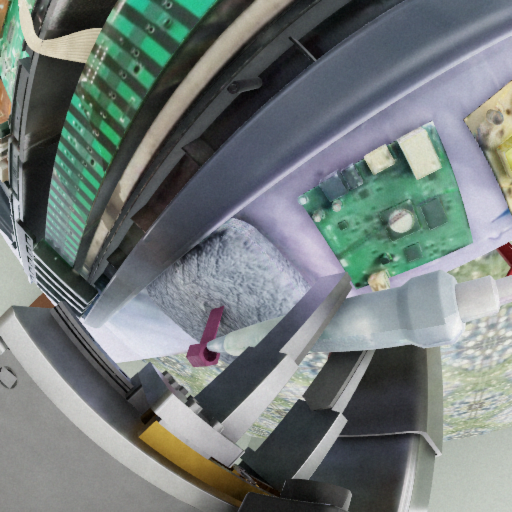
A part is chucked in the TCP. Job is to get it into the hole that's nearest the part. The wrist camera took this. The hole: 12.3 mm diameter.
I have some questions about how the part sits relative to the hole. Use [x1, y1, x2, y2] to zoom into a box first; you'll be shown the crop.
[160, 300, 260, 400]
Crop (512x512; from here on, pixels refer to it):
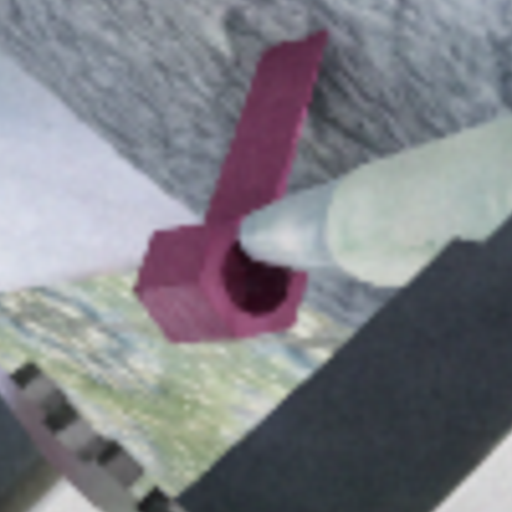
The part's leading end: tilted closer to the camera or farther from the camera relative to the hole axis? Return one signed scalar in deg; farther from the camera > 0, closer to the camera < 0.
9
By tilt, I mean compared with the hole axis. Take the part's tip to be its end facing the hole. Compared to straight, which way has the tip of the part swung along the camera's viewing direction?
Away from the camera
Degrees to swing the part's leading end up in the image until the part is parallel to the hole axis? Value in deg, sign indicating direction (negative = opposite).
-3
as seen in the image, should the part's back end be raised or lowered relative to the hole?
it should be raised.
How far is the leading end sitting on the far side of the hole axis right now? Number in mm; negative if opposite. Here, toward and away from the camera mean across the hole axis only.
1.8
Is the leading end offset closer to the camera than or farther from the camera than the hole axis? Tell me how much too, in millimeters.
farther, 1.8 mm
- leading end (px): (262, 235)
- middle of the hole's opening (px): (256, 275)
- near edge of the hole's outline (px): (222, 280)
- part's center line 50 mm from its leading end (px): (451, 221)
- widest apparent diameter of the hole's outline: 81 px
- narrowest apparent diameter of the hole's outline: 67 px
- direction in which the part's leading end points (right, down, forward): [-0.59, 0.32, 0.74]
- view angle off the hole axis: 35°
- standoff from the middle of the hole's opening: 0.7 mm
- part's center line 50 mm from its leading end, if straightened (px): (495, 190)
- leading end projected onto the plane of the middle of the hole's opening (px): (259, 236)
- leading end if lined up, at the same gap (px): (259, 275)
